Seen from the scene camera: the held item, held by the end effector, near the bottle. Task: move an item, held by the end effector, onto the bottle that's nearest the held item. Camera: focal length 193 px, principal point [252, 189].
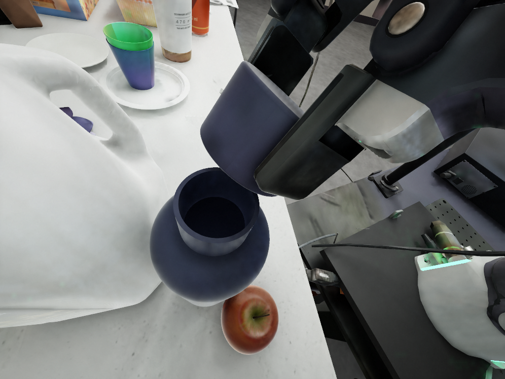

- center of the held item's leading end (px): [244, 158]
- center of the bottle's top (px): [218, 201]
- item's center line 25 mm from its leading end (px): [286, 109]
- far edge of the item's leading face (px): [241, 135]
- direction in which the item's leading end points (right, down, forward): [-0.62, 0.63, 0.47]
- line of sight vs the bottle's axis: 28°
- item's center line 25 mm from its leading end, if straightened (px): [259, 106]
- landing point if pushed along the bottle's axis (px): [239, 176]

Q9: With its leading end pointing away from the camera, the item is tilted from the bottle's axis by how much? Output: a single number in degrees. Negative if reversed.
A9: -22

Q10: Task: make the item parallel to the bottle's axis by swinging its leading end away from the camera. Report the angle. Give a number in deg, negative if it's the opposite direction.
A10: 22

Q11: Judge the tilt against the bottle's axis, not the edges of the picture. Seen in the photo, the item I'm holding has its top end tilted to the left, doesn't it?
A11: No

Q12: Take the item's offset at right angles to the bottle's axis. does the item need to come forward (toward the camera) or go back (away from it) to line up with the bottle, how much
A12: forward, 15.4 mm
